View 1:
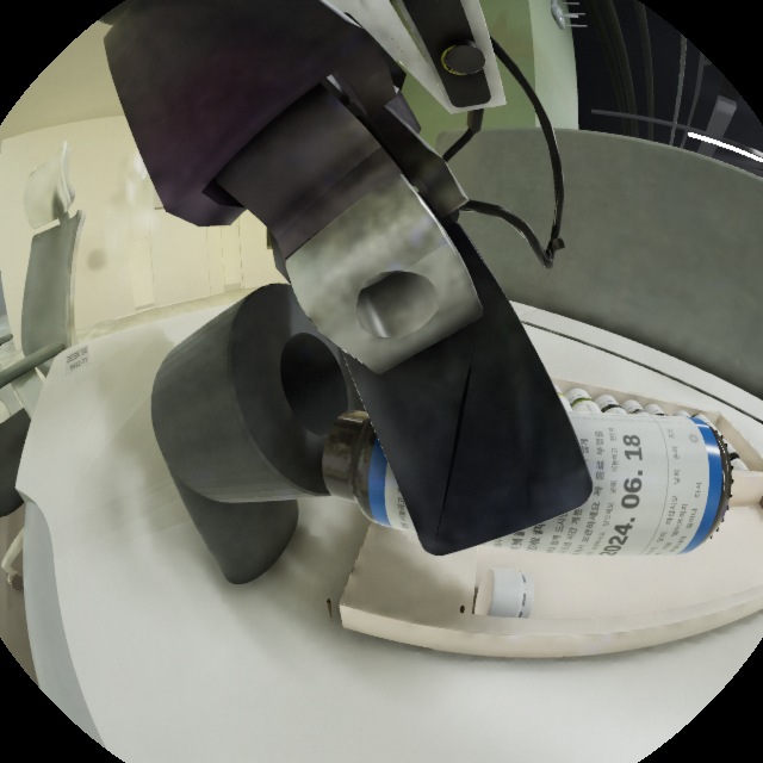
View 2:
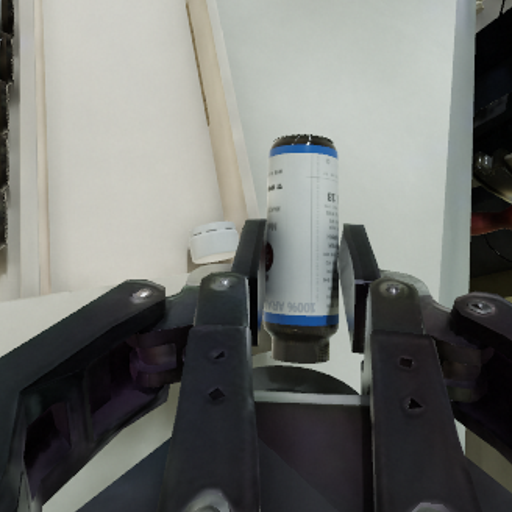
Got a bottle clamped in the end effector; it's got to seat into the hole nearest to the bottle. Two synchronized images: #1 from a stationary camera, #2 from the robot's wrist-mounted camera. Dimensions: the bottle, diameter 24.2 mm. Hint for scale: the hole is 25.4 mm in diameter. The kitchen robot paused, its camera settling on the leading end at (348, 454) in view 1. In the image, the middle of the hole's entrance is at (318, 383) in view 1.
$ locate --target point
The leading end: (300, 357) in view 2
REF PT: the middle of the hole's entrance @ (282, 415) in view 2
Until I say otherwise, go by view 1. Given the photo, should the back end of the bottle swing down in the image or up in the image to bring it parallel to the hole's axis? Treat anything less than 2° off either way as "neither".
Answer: up
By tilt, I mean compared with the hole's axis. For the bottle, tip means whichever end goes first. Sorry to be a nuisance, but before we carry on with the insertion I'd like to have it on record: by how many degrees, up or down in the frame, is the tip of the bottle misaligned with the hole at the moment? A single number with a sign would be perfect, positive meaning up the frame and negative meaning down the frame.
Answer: +18.6°
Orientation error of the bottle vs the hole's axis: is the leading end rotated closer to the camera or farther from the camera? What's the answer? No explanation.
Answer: farther
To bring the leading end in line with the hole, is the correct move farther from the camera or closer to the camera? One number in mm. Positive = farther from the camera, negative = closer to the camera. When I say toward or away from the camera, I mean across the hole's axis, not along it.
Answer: +7
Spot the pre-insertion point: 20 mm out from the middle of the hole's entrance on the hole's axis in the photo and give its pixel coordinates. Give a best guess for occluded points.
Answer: (394, 357)
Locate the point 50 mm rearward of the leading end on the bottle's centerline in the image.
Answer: (610, 484)
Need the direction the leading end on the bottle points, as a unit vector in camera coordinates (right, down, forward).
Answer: [-0.90, -0.05, 0.43]
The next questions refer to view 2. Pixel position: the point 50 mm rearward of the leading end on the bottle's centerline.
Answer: (302, 198)
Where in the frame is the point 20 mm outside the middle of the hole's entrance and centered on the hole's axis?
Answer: (283, 345)
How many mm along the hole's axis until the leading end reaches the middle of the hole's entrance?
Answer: 7 mm
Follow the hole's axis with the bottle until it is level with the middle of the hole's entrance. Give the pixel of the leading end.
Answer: (300, 380)
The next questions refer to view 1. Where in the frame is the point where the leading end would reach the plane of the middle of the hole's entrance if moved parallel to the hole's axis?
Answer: (320, 459)
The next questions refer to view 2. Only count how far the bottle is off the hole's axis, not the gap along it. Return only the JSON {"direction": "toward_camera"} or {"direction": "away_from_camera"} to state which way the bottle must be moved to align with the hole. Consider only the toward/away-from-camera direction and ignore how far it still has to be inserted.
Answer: {"direction": "toward_camera"}
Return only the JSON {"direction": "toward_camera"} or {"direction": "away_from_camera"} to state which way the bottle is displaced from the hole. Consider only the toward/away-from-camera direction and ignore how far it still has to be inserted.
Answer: {"direction": "away_from_camera"}
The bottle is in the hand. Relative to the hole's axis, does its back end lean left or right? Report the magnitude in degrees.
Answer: right, 0.1°
